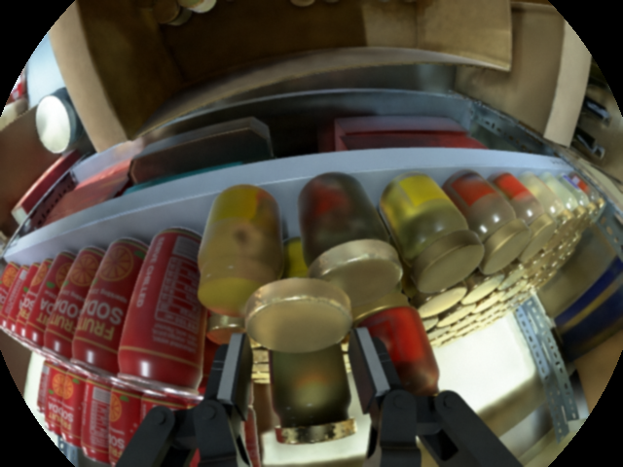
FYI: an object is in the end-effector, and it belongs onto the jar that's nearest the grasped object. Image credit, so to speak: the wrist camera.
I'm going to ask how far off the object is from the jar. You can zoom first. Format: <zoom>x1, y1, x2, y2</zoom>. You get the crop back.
<zoom>150, 150, 460, 460</zoom>
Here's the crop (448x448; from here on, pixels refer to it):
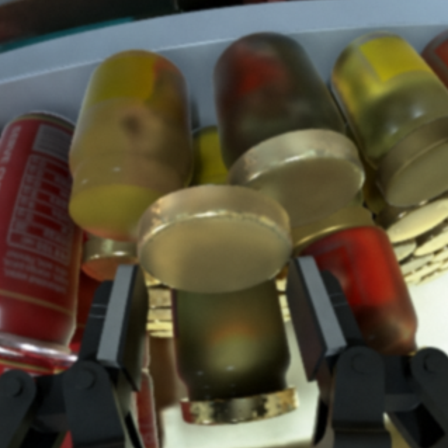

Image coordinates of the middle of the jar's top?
(127, 218)

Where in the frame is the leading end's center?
(214, 235)

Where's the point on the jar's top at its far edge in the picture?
(133, 242)

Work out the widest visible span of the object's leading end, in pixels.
152 px

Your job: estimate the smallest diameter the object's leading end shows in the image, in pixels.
88 px

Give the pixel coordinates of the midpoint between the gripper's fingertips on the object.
(217, 289)

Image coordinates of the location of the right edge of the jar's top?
(187, 218)

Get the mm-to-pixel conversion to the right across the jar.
2.7

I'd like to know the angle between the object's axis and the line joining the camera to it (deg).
55°

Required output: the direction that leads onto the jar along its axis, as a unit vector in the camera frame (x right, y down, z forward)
[-0.13, -0.71, 0.70]

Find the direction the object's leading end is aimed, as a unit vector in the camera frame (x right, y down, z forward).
[-0.08, -0.57, 0.81]

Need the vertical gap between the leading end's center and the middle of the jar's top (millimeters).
10.3 mm

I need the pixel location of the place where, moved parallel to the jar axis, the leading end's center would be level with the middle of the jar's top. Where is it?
(211, 209)

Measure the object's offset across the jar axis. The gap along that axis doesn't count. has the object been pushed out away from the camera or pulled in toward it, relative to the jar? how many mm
pulled in toward the camera, 6.0 mm

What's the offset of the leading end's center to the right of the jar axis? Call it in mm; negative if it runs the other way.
30.0

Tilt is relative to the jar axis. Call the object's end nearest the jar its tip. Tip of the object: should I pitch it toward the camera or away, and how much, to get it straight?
Toward, 10°

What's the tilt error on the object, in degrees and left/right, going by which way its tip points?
4° right
